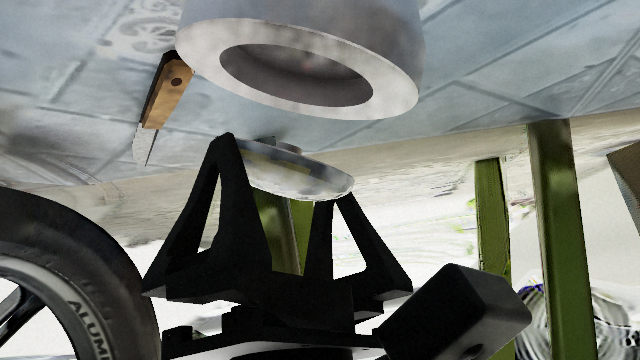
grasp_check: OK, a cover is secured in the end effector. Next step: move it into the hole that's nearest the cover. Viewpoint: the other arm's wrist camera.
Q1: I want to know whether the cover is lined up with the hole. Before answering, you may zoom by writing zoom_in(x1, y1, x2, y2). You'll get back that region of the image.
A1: zoom_in(180, 0, 440, 260)
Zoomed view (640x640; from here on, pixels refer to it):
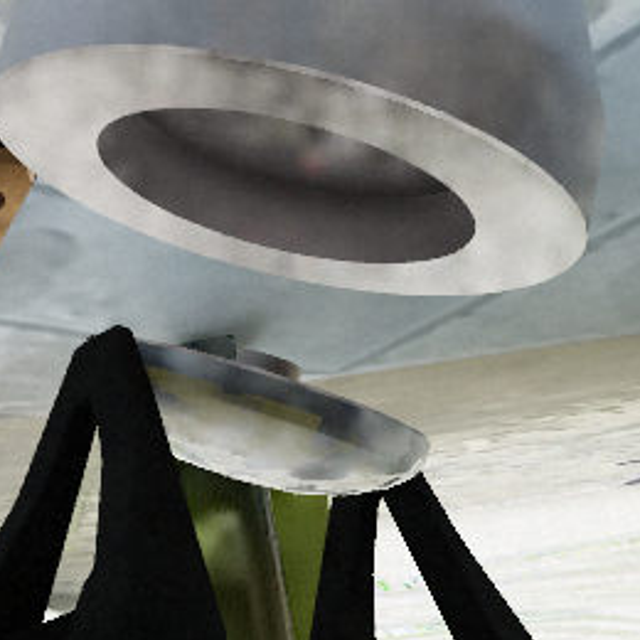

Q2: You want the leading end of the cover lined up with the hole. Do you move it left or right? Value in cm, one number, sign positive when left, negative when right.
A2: 0.5

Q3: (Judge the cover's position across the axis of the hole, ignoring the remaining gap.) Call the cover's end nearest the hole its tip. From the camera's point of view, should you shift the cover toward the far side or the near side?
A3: The near side

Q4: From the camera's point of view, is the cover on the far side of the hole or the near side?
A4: The far side

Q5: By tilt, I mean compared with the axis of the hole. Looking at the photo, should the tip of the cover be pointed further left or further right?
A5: It should be pointed further left.

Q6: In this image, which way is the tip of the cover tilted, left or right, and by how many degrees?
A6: Right, 4 degrees

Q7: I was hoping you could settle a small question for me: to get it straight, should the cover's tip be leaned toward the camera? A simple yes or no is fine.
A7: No
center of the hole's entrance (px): [286, 194]
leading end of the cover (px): [270, 358]
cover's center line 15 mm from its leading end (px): [250, 425]
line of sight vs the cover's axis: 83 deg
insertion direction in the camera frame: [0.21, -0.96, 0.17]
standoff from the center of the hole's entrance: 3.0 cm
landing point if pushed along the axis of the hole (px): [300, 227]
